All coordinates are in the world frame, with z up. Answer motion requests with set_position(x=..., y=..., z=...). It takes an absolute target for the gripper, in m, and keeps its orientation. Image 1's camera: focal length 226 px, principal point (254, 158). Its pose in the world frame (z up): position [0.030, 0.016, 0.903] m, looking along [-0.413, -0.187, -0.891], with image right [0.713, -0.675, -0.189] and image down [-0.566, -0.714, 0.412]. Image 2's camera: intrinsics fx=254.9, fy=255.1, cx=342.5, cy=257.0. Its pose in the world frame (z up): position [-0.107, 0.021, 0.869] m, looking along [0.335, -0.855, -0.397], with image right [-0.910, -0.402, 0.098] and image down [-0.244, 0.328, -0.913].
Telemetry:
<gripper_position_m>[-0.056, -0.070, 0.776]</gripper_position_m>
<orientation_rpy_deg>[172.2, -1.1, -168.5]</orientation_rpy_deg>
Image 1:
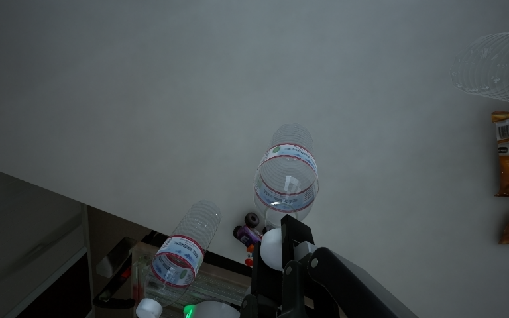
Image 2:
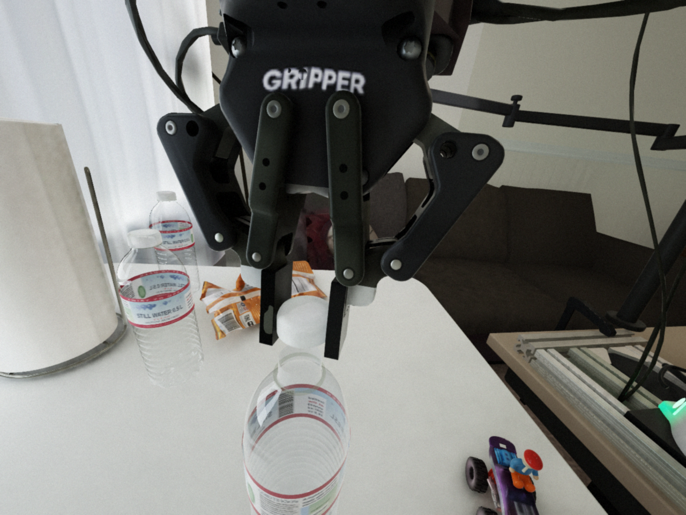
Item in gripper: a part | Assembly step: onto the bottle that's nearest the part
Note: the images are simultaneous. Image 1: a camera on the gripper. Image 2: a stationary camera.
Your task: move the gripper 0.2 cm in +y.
set_position(x=-0.056, y=-0.068, z=0.776)
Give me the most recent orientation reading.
[172.2, -1.1, -168.5]
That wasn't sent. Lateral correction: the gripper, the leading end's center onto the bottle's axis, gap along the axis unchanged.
set_position(x=-0.056, y=-0.066, z=0.776)
